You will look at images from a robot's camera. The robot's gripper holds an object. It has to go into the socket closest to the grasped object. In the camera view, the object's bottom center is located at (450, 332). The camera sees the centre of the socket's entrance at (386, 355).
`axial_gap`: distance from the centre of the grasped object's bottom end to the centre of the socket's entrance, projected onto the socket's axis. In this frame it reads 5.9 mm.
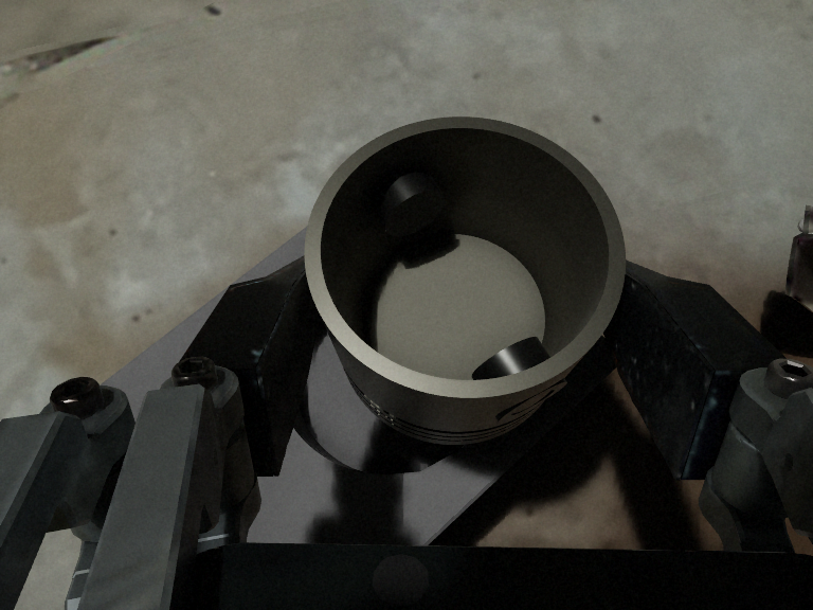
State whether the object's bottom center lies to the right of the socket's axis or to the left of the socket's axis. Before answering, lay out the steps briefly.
Bottom at (450, 332), socket at (386, 355)
Gap along the axis ≈ 5.9 mm
Pushed straight in, it lands at (449, 337)
Its miss has a component of 63.4 px to the right
Scale that way ≈ 3.51 px/mm
Offset = 63.4 / 3.51 = 18.1 mm
So: right
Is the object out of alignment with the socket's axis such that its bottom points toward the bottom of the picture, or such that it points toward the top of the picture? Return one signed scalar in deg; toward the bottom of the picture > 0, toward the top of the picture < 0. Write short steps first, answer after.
Bottom at (450, 332)
50 mm back along its center line: (463, 241)
If it were straight, that would be at (459, 262)
The difference has a component of 21.8 px toward the top of the picture
At about 4.83 px/mm, that's 21.8 / 4.83 = 4.5 mm
Its rear end leans asin(4.5 / 50) = 5° that way, so its bottom points toward the bottom of the picture
So: 5
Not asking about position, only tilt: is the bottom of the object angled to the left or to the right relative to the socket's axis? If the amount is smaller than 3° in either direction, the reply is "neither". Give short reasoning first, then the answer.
Bottom at (450, 332)
50 mm back along its center line: (463, 241)
If it were straight, that would be at (459, 262)
The difference has a component of 4.6 px to the right
At about 5.26 px/mm, that's 4.6 / 5.26 = 0.9 mm
Its rear end leans asin(0.9 / 50) = 1° that way, so its bottom points to the left
So: neither
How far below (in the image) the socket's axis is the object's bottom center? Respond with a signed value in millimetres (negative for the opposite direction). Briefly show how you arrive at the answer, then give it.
Bottom at (450, 332), socket at (386, 355)
Gap along the axis ≈ 5.9 mm
Pushed straight in, it lands at (449, 337)
Its miss has a component of 17.1 px toward the top of the picture
Scale that way ≈ 3.42 px/mm
Offset = 17.1 / 3.42 = 5.0 mm
So: -5.0
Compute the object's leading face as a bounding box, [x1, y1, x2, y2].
[340, 236, 562, 444]
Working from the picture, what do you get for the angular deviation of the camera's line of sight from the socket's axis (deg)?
14°
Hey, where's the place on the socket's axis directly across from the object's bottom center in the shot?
(384, 350)
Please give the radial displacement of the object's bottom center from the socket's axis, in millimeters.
18.8 mm
